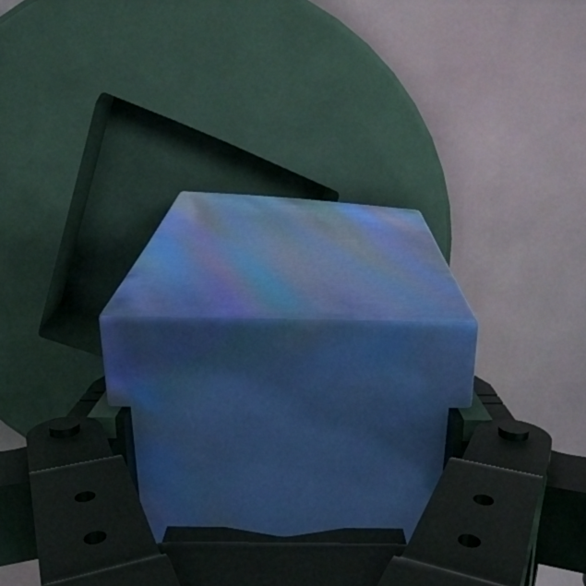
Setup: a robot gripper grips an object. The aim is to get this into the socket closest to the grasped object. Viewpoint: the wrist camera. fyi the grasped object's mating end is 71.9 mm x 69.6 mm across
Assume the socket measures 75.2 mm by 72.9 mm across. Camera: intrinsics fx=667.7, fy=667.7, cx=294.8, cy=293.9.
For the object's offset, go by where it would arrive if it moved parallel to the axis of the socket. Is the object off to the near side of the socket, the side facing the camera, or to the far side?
far
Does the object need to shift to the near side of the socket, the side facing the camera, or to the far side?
near
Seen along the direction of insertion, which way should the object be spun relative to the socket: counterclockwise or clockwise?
It should be spun clockwise.
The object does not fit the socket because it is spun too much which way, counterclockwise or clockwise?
counterclockwise
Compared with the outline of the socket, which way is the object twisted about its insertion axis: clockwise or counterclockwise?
It's twisted counterclockwise.
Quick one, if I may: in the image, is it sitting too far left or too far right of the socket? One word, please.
right
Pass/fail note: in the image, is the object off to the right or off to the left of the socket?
Off to the right
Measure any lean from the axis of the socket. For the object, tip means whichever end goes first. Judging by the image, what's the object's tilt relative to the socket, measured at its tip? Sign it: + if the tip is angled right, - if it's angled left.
4°
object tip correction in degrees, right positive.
-4
